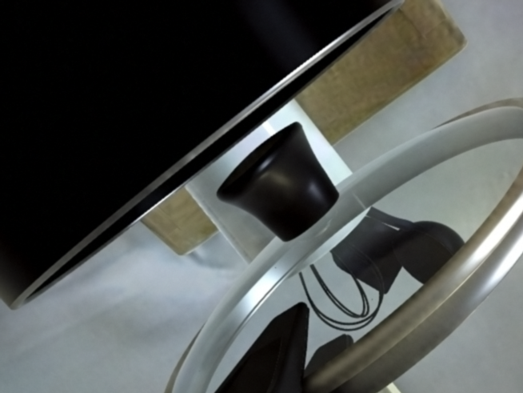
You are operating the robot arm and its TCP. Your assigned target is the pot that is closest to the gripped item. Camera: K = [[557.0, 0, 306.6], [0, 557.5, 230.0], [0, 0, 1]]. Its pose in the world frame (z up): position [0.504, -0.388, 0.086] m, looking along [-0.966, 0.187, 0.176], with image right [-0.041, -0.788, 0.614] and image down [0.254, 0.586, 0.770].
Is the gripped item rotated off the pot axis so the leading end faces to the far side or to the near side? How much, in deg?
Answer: near side, 0.8 degrees

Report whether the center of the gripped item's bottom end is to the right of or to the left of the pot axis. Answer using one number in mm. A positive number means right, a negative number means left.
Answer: 11.5

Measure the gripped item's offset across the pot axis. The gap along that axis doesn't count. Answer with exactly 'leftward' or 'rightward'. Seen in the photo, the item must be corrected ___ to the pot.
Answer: leftward

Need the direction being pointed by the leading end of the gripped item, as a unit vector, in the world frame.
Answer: [0.02, 0.03, -1.00]

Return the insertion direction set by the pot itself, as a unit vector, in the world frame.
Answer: [0.00, 0.00, -1.00]

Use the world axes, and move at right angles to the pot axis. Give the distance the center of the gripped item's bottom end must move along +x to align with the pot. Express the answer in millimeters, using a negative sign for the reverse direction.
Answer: 1.0

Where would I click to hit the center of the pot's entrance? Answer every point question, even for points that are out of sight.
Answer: (215, 154)

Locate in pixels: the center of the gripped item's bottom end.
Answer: (253, 150)

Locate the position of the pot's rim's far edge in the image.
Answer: (222, 155)

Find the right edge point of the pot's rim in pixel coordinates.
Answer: (389, 15)

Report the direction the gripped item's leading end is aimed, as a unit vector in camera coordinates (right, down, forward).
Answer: [-0.64, -0.74, -0.19]

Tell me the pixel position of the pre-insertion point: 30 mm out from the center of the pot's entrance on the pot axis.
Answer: (268, 219)

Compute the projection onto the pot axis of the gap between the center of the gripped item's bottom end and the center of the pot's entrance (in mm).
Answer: 7.2 mm

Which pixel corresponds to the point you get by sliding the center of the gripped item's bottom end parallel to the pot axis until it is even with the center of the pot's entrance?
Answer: (240, 133)

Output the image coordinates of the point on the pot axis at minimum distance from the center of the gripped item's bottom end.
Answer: (228, 170)
